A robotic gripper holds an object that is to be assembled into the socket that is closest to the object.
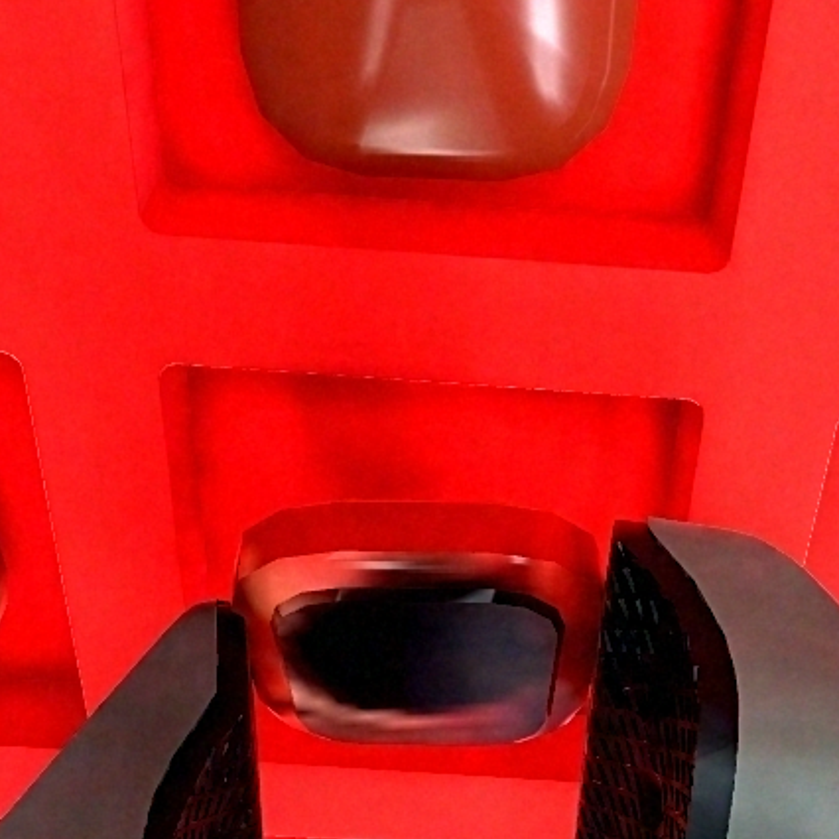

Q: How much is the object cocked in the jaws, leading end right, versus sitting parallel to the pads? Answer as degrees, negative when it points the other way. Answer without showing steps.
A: 0

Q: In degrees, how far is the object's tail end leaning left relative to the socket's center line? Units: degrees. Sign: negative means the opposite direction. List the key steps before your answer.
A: Leading end at [421, 590]
10 mm back along its center line: [419, 686]
If it were straight, that would be at [417, 658]
The difference has a component of 3.3 px right
At about 10.99 px/mm, that's 3.3 / 10.99 = 0.3 mm
Its tail end leans asin(0.3 / 10) = 2° that way, so its leading end points left
So: -2

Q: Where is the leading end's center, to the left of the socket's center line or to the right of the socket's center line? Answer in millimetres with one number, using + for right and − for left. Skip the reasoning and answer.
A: -0.6

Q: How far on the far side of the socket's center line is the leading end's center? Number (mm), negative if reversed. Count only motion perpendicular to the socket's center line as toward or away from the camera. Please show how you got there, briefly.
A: Leading end at [421, 590], socket at [427, 600]
Gap along the axis ≈ 9.8 mm
Pushed straight in, it lands at [425, 531]
Its miss has a component of 68.7 px to the near side
Scale that way ≈ 7.76 px/mm
Offset = 68.7 / 7.76 = 8.9 mm
So: -8.9

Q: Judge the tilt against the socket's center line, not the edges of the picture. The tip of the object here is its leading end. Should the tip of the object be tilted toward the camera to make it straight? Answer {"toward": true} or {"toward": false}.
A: {"toward": false}
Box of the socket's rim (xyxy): [156, 365, 715, 786]
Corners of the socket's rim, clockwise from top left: [156, 365], [715, 391], [643, 786], [198, 767]
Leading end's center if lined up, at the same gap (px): [424, 660]
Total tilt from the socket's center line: 24 degrees
